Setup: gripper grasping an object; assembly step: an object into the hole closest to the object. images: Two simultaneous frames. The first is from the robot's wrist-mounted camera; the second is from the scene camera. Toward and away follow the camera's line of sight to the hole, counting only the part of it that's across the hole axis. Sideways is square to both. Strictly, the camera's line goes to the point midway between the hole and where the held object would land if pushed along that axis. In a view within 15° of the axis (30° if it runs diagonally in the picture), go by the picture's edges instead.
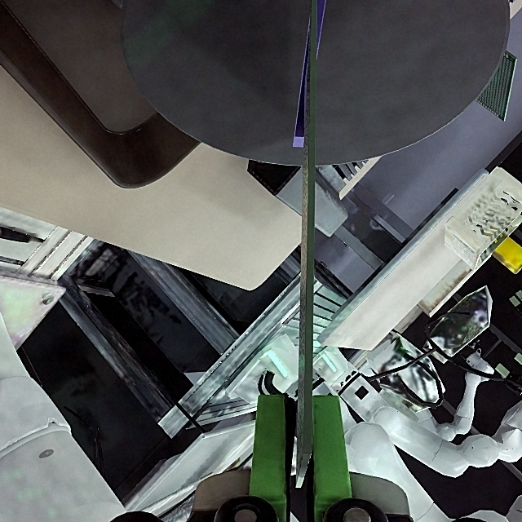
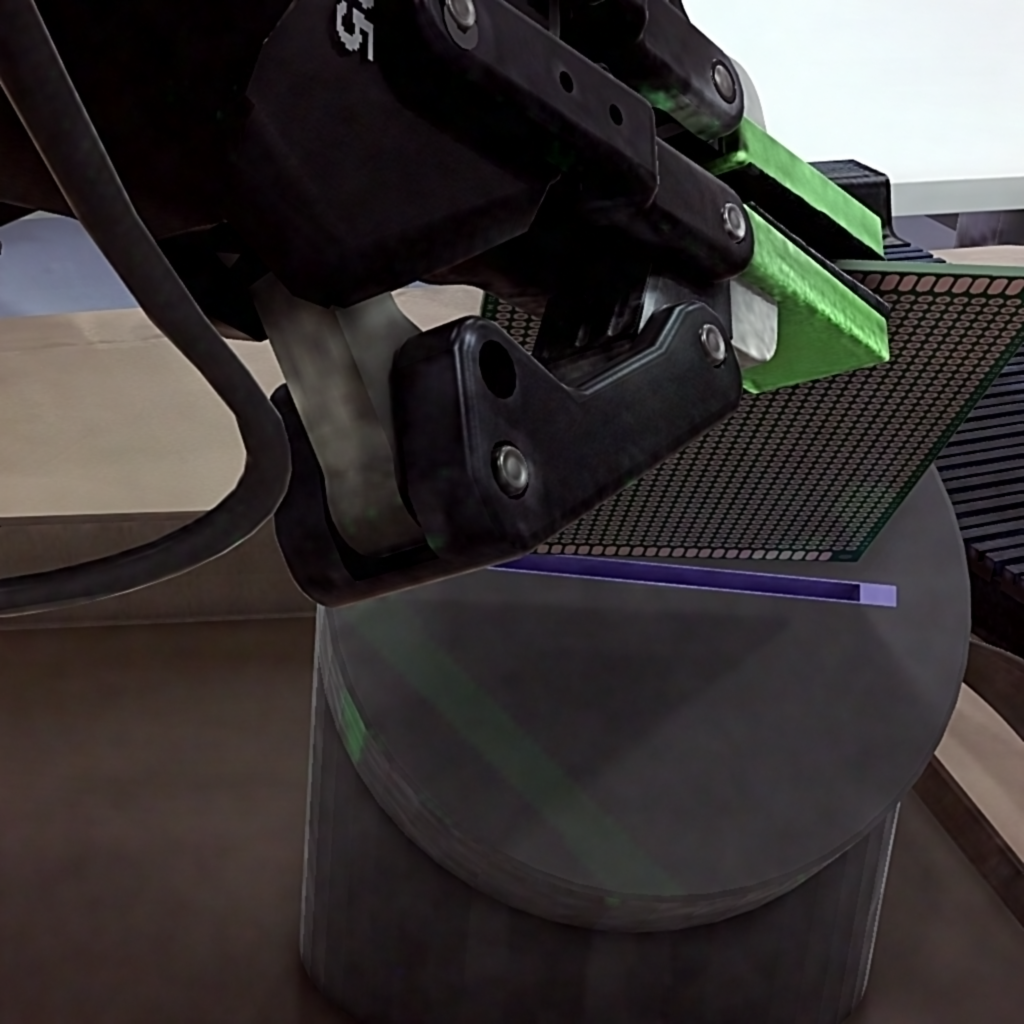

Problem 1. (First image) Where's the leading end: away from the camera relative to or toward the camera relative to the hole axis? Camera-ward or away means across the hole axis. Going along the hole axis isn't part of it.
Toward

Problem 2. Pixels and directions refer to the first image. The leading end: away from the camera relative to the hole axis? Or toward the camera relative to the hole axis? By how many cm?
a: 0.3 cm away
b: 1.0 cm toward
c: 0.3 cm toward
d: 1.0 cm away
c

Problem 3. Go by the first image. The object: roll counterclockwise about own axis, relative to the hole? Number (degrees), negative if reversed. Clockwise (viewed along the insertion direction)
3.6

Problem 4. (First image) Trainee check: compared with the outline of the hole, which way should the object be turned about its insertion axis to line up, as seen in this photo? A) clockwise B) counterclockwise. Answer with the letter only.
A

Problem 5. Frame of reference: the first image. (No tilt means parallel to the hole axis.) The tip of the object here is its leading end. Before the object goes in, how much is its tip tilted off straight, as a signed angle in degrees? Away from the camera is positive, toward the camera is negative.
+1.6°

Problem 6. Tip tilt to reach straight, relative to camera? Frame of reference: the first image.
1.6° toward the camera.
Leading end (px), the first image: (308, 87)
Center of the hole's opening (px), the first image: (309, 65)
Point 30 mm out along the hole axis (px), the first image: (308, 139)
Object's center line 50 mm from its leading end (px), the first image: (306, 221)
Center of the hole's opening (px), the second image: (653, 573)
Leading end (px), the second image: (648, 553)
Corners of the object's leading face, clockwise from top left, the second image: (436, 544), (856, 554), (857, 562), (436, 552)
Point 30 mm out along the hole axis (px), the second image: (683, 519)
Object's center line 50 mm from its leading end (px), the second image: (694, 454)
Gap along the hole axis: 1.2 cm
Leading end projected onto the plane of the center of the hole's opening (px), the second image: (637, 573)
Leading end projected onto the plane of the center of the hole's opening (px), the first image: (309, 59)

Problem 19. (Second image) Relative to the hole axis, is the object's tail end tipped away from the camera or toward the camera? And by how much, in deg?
Toward, 1.0°

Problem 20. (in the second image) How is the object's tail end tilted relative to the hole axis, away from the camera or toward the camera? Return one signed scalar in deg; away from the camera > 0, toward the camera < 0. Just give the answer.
-1.0
